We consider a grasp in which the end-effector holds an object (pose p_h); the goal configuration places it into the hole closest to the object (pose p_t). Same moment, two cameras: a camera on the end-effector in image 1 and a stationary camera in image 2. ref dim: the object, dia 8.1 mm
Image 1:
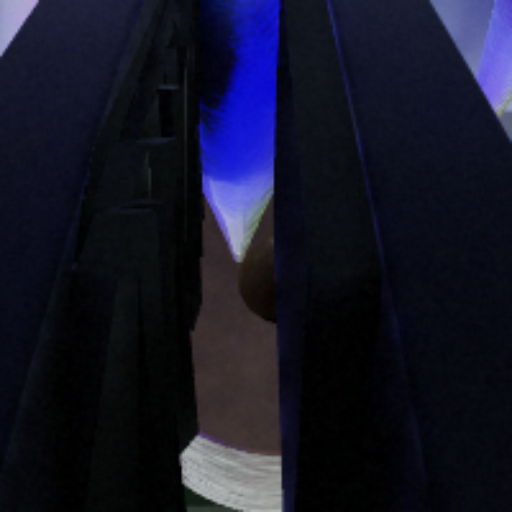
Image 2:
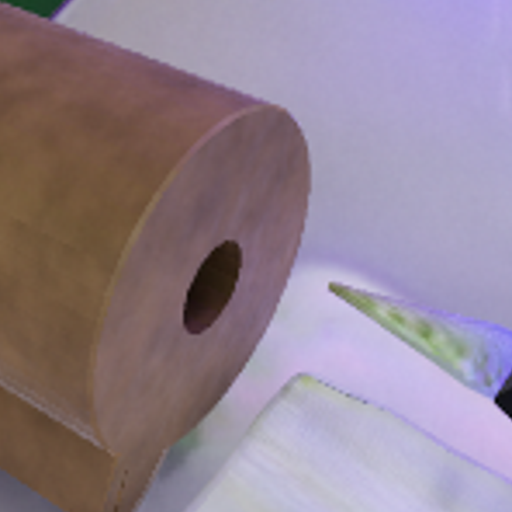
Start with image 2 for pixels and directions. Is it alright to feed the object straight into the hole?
Not yet. Move the object 6.7 mm toward the bottom of the picture and 2.6 mm toward the viewer. Then slide it straight in.
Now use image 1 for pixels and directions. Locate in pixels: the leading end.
(238, 258)
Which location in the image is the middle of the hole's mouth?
(286, 280)
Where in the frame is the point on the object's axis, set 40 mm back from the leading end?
(237, 60)
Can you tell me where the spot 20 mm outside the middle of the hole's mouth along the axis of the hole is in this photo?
(295, 214)
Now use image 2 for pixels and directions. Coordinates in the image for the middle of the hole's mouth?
(213, 287)
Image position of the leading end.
(329, 285)
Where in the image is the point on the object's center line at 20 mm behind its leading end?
(480, 355)
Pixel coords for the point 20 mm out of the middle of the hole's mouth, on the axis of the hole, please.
(350, 355)
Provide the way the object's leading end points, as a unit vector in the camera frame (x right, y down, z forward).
[-0.79, -0.38, 0.47]
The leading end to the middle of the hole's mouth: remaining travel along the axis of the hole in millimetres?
13.1 mm
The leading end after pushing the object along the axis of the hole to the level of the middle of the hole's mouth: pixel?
(241, 245)
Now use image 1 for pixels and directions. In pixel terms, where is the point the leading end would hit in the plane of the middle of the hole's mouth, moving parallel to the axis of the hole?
(237, 297)
